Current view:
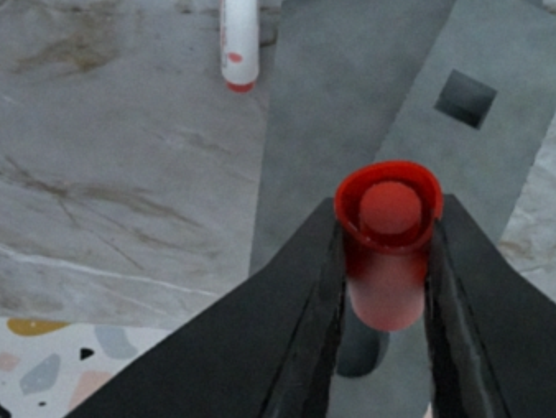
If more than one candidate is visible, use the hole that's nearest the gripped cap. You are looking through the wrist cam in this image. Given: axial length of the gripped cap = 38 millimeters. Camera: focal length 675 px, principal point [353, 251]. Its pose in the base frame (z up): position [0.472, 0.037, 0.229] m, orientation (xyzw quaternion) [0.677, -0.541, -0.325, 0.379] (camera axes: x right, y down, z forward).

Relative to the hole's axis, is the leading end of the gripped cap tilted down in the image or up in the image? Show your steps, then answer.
Leading end at [388, 295]
30 mm back along its center line: [389, 226]
If it were straight, that would be at [421, 252]
The difference has a component of 26.2 px up in the image
At about 5.79 px/mm, that's 26.2 / 5.79 = 4.5 mm
Its tail end leans asin(4.5 / 30) = 9° that way, so its leading end points down in the image
Answer: Down

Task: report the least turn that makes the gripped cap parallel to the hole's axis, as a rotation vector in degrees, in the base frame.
[3, -8, -10]

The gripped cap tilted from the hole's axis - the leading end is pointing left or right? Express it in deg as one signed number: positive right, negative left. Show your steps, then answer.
Leading end at [388, 295]
30 mm back along its center line: [389, 226]
If it were straight, that would be at [421, 252]
The difference has a component of 29.9 px left
At about 5.99 px/mm, that's 29.9 / 5.99 = 5.0 mm
Its tail end leans asin(5.0 / 30) = 10° that way, so its leading end points right
Answer: 10

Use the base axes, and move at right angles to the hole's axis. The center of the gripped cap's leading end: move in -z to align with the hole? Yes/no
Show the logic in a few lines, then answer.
Move right ≈ -3.2 mm, along [0.08, -1.00, -0.06]
Move down in the image ≈ 1.5 mm, along [-0.21, -0.07, 0.97]
z: -3.2 × -0.06 + 1.5 × 0.97 = 1.6 mm
Answer: No

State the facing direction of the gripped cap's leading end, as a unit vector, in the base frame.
[-0.97, -0.24, -0.07]

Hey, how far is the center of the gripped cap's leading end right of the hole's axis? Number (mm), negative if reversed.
3.2

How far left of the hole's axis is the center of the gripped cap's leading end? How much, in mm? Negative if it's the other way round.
-3.2

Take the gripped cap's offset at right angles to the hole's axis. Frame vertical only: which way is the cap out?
Toward the top

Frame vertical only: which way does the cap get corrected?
Toward the bottom
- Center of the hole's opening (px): [350, 336]
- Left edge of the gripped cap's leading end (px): [350, 297]
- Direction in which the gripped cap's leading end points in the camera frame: [0.04, 0.44, 0.90]

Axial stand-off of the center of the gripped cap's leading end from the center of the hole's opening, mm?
Hard to tell from nearly end-on: probably 24 to 42 mm. A side view would settle it.
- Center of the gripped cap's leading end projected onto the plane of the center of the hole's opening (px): [362, 330]
